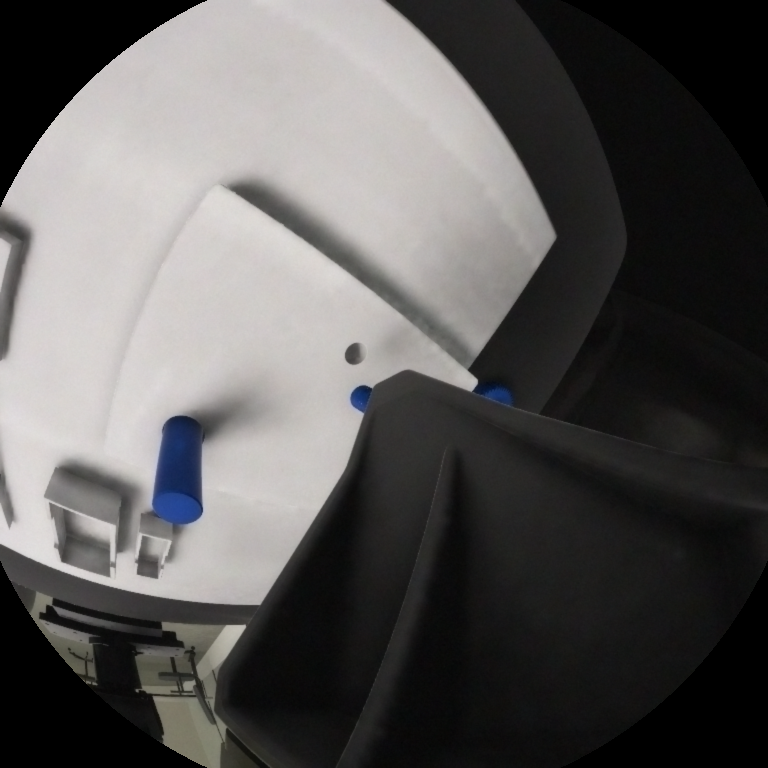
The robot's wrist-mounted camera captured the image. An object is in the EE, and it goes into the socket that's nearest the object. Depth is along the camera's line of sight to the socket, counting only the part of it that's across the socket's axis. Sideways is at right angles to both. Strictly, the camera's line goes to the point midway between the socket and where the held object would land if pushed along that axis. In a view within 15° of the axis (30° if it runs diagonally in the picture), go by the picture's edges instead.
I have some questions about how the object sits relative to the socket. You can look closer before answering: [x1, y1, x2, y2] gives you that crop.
[270, 300, 390, 420]
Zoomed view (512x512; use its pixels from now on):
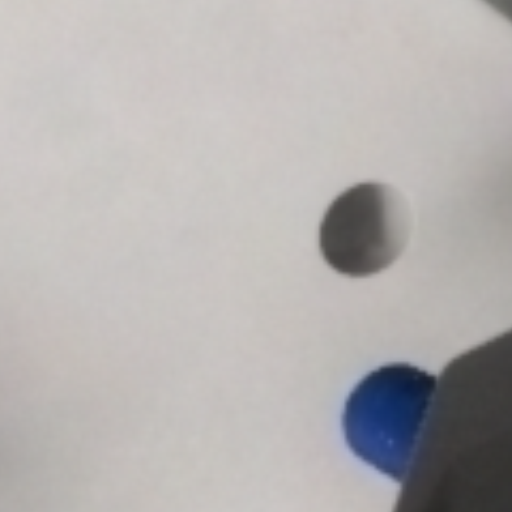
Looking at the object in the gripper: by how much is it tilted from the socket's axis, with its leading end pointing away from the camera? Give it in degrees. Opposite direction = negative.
7
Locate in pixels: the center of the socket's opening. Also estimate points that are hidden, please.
x=368, y=230
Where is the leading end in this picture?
x=387, y=412
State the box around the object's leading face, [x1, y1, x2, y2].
[340, 361, 432, 462]
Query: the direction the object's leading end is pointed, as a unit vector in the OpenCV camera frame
[-0.55, -0.24, 0.80]
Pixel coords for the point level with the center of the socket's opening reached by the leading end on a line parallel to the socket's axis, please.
x=296, y=296
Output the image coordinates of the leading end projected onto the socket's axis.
x=471, y=334
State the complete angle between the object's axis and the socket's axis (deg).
15
